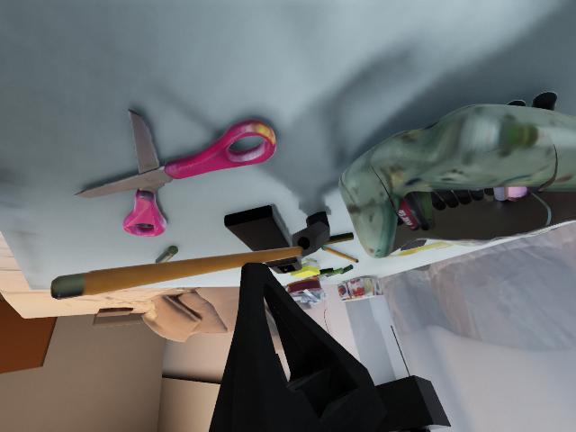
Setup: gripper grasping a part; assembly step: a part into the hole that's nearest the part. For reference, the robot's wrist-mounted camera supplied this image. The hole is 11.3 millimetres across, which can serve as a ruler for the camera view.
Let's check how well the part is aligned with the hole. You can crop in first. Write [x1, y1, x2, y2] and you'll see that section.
[250, 210, 350, 310]
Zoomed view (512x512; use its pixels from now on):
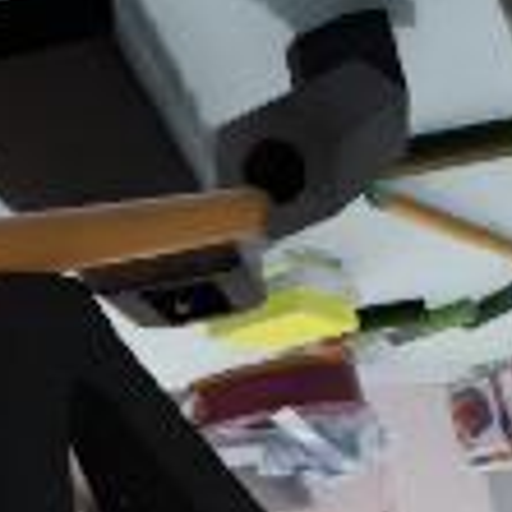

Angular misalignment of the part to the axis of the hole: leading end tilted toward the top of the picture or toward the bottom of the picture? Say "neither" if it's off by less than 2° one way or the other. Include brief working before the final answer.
Leading end at [256, 210]
50 mm back along its center line: [41, 243]
If it were straight, that would be at [85, 332]
The difference has a component of 74.6 px toward the top of the picture
At about 8.21 px/mm, that's 74.6 / 8.21 = 9.1 mm
Its rear end leans asin(9.1 / 50) = 10° that way, so its leading end points toward the bottom of the picture
So: down

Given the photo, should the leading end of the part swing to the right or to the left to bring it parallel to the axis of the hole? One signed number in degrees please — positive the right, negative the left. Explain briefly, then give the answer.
Leading end at [256, 210]
50 mm back along its center line: [41, 243]
If it were straight, that would be at [85, 332]
The difference has a component of 50.3 px to the left
At about 7.42 px/mm, that's 50.3 / 7.42 = 6.8 mm
Its rear end leans asin(6.8 / 50) = 8° that way, so its leading end points to the right
So: -8

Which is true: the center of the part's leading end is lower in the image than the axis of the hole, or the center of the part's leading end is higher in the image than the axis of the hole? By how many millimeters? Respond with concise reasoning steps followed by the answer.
Leading end at [256, 210], hole at [273, 171]
Gap along the axis ≈ 10.6 mm
Pushed straight in, it lands at [282, 192]
Its miss has a component of 19.7 px toward the bottom of the picture
Scale that way ≈ 5.93 px/mm
Offset = 19.7 / 5.93 = 3.3 mm
So: lower, 3.3 mm

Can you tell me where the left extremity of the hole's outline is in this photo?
[241, 167]

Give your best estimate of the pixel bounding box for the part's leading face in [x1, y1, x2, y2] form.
[236, 186, 277, 234]

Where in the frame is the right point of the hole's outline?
[306, 176]

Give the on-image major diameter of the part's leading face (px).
49 px

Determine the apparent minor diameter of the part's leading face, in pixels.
41 px

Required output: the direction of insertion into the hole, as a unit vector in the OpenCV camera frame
[0.44, -0.14, 0.89]

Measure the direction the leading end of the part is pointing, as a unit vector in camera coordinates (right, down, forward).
[0.55, 0.06, 0.83]
